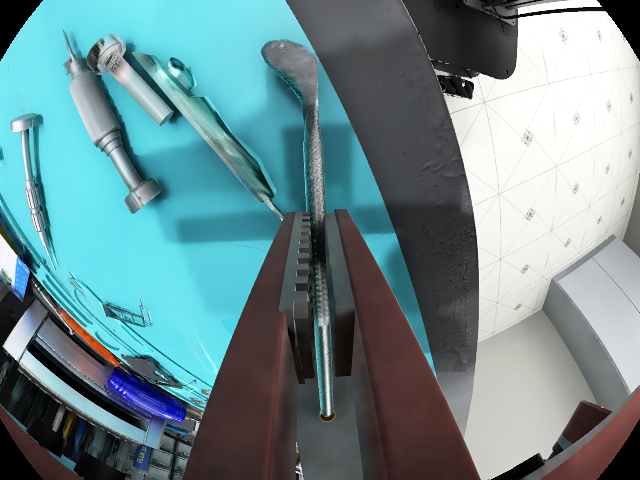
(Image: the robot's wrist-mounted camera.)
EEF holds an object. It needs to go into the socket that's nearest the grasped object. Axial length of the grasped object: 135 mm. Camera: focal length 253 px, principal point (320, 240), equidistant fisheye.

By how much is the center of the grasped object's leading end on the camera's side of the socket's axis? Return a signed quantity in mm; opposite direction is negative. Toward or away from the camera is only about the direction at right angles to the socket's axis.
-1
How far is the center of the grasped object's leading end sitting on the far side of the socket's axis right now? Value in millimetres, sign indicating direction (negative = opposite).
1
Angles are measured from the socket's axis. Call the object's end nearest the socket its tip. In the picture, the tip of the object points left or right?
right
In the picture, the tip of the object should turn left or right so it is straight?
left
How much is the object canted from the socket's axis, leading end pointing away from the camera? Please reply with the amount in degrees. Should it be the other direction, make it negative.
-21
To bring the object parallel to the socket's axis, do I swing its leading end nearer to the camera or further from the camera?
Further
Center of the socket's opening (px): (327, 414)
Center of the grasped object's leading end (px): (327, 412)
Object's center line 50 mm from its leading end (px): (321, 310)
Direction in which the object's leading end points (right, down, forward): [0.05, 0.98, 0.21]
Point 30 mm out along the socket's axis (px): (327, 389)
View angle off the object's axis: 39°
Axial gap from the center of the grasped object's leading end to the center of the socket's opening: 1 mm
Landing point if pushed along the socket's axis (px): (327, 413)
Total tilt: 22°
